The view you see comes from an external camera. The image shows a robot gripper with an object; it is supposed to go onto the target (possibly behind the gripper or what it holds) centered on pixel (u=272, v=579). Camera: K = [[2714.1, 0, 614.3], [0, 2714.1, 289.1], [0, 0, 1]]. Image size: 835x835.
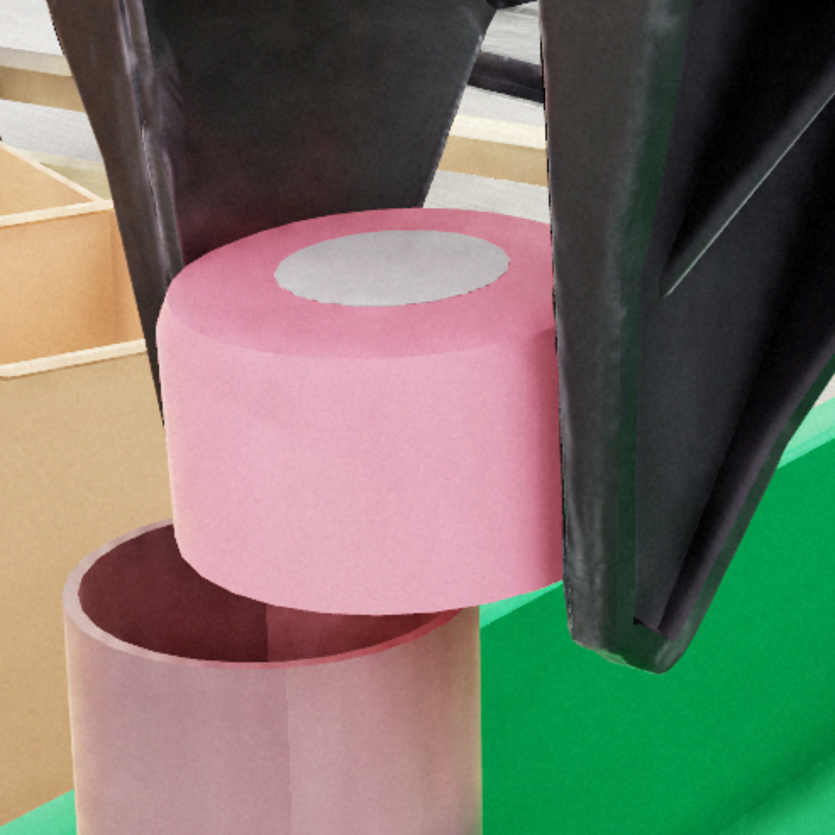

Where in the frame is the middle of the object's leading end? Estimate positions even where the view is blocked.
x=407, y=512

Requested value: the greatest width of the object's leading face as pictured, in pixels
460 px

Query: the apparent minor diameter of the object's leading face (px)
186 px

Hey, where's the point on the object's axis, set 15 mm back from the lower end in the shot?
x=398, y=367

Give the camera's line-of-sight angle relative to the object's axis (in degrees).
66°

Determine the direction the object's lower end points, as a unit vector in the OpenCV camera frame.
[0.03, 0.94, 0.33]

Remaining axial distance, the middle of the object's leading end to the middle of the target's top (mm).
10.3 mm

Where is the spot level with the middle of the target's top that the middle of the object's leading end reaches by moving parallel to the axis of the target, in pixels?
x=409, y=611

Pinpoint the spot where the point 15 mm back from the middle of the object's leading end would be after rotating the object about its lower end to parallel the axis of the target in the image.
x=404, y=365

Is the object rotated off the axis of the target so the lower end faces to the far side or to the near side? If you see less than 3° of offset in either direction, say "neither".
neither

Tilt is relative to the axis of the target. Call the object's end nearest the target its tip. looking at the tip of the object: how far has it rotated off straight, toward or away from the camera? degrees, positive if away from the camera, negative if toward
+2°

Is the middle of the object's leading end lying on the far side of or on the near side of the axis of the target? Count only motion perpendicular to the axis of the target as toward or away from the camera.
near side

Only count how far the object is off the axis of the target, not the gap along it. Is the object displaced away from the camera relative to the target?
No
